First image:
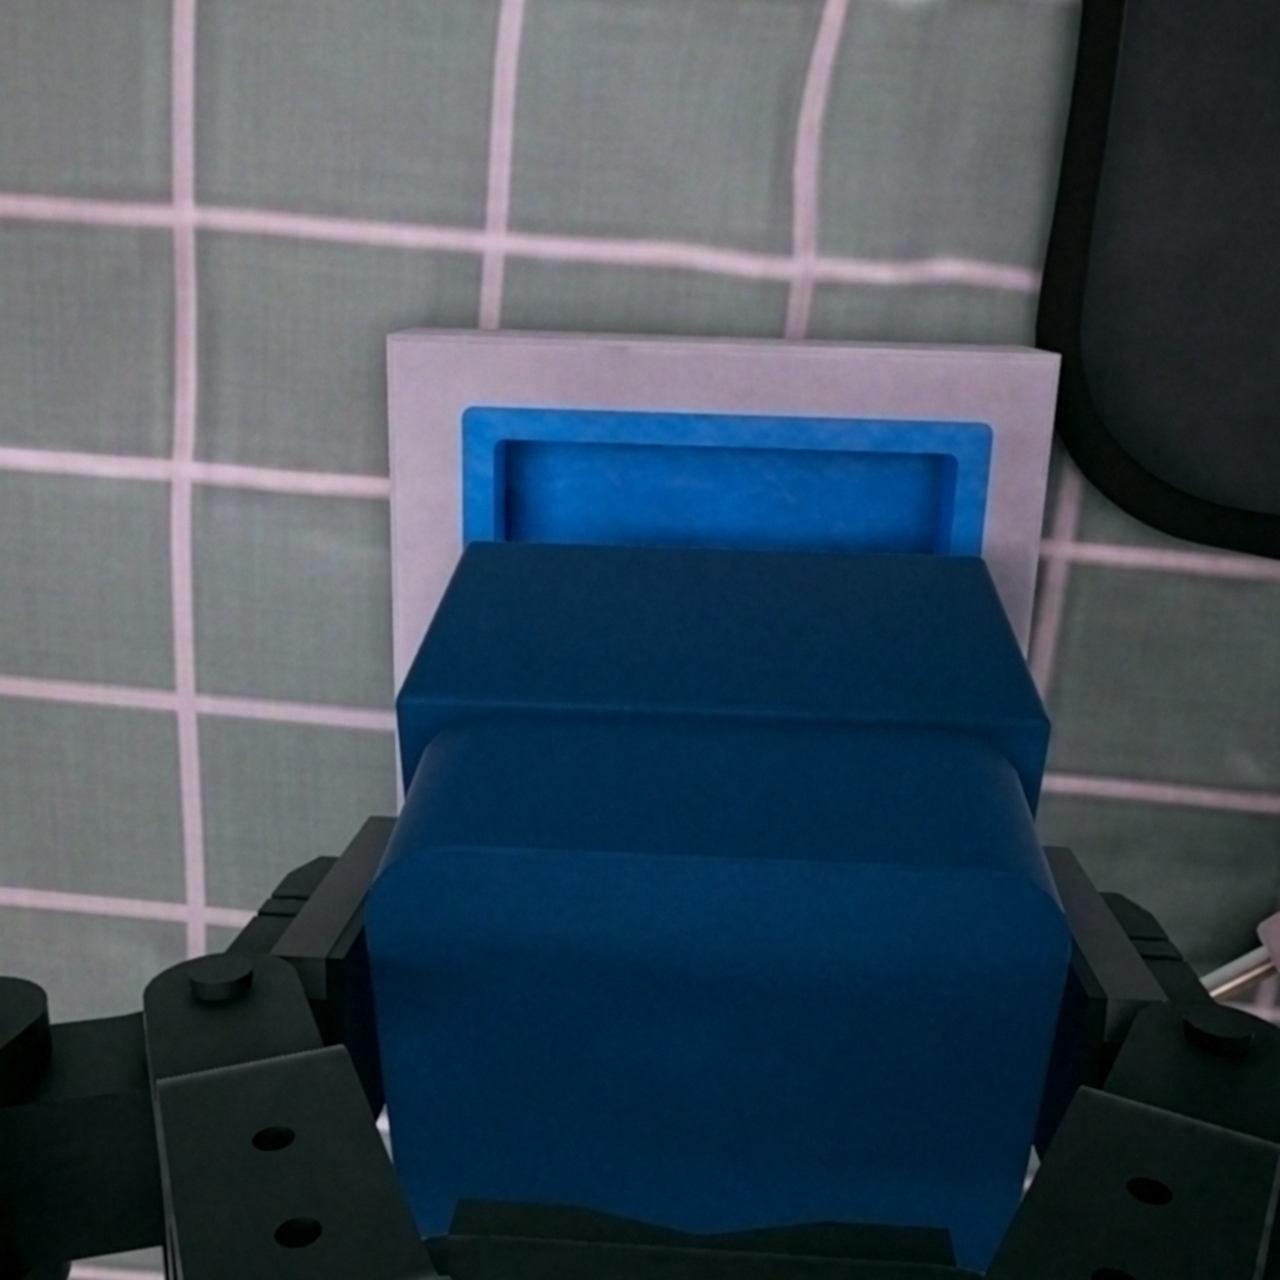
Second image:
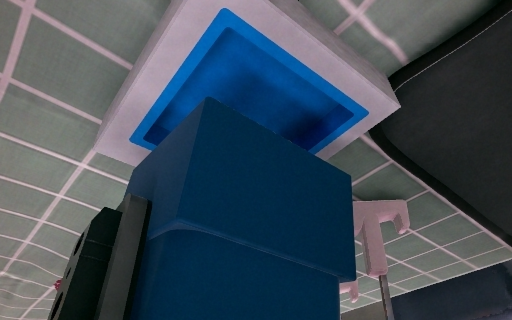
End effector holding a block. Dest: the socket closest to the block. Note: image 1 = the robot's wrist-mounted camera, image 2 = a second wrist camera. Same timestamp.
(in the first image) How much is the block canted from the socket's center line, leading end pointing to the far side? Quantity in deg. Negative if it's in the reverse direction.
-11.8
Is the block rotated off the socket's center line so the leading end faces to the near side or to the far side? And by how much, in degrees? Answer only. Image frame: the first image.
Near side, 11.8°
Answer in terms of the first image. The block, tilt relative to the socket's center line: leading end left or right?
Right
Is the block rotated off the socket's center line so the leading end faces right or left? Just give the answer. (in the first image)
Right
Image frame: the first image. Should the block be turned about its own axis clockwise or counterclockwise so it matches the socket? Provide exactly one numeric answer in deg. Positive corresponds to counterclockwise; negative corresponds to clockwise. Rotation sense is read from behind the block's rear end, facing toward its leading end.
-0.7
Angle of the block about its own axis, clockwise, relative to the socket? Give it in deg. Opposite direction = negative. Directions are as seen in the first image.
-0.7
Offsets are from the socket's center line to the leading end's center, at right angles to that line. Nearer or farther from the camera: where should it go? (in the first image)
nearer
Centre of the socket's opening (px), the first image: (714, 668)
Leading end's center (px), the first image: (714, 767)
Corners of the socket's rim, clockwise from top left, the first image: (493, 438), (959, 454), (918, 880), (494, 863)
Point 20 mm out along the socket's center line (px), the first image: (718, 713)
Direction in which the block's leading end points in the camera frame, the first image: [0.07, -0.46, 0.88]
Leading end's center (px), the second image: (236, 173)
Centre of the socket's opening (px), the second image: (246, 127)
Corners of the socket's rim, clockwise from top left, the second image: (227, 25), (355, 114), (258, 188), (141, 139)
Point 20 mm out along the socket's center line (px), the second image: (248, 163)
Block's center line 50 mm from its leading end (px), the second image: (215, 309)
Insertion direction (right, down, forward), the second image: [-0.04, -0.76, 0.65]
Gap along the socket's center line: 20 mm
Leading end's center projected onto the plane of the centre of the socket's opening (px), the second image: (236, 137)
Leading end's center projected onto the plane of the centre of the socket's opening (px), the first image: (712, 718)
